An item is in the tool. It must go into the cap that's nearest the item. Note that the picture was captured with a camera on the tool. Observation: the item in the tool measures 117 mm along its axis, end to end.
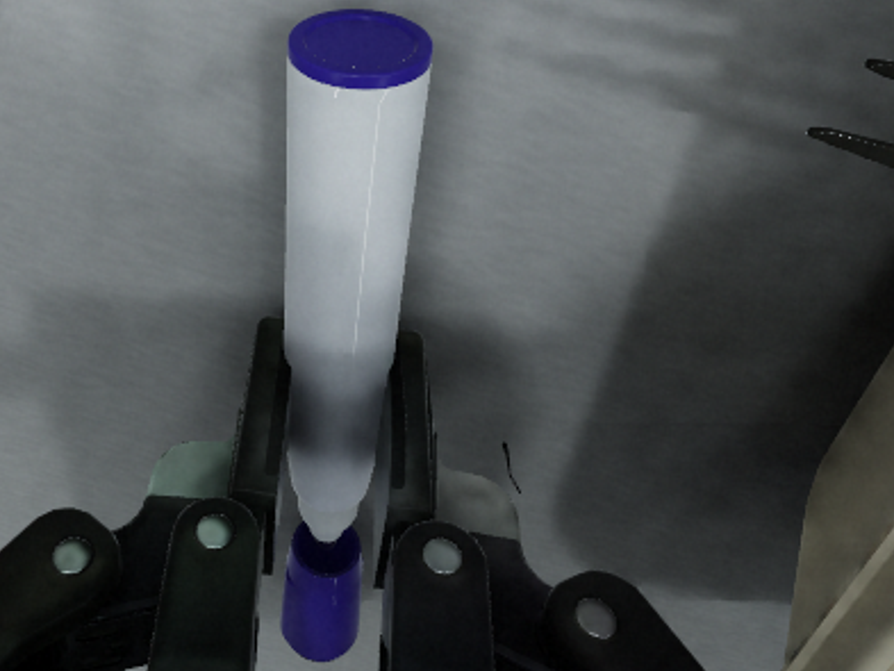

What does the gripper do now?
It's lined up and straight, so guide it straight in.

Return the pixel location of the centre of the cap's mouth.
[326, 544]

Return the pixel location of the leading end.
[327, 544]

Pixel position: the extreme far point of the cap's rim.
[328, 517]

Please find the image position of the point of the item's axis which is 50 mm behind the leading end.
[338, 385]

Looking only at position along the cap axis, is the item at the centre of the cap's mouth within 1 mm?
yes

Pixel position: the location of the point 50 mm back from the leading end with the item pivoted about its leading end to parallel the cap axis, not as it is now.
[342, 378]

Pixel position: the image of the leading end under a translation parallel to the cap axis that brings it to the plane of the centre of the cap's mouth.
[327, 544]

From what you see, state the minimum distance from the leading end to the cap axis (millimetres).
0 mm
